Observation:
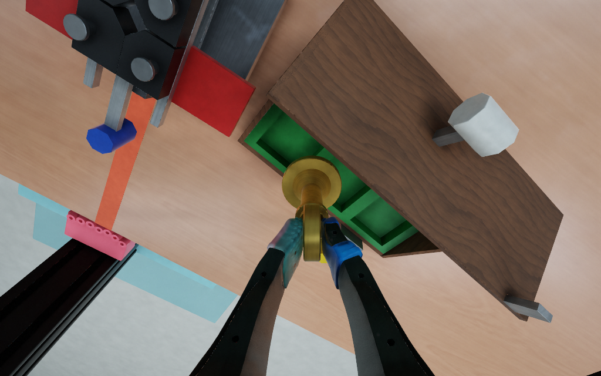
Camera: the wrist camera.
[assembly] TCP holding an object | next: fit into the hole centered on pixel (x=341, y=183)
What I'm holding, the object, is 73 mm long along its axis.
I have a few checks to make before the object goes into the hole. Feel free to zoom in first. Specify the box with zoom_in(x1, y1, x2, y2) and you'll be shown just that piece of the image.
zoom_in(190, 20, 510, 340)
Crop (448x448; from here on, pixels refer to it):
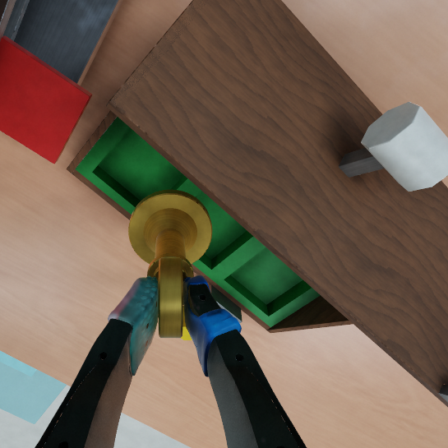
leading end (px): x=170, y=228
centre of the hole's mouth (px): x=211, y=228
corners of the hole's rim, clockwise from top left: x=161, y=228, x=211, y=181, x=263, y=228, x=211, y=270
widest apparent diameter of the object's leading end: 82 px
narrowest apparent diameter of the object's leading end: 74 px
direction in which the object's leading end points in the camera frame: [0.03, -0.43, 0.90]
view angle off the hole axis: 29°
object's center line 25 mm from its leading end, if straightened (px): x=165, y=256
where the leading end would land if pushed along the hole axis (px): x=176, y=192
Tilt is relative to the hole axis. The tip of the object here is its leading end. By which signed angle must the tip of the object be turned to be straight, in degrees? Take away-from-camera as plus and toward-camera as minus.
-5°
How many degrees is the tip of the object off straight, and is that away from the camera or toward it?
5°, away from the camera
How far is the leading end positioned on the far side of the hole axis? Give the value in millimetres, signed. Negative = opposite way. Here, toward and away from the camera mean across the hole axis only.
-22.5
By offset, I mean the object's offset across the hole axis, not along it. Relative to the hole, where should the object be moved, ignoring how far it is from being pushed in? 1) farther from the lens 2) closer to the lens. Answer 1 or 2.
1
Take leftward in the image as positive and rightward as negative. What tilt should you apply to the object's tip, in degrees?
-5°
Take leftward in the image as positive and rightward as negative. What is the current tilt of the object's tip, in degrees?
5°
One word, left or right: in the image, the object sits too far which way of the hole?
left
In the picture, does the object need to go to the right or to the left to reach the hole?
It needs to go to the right.
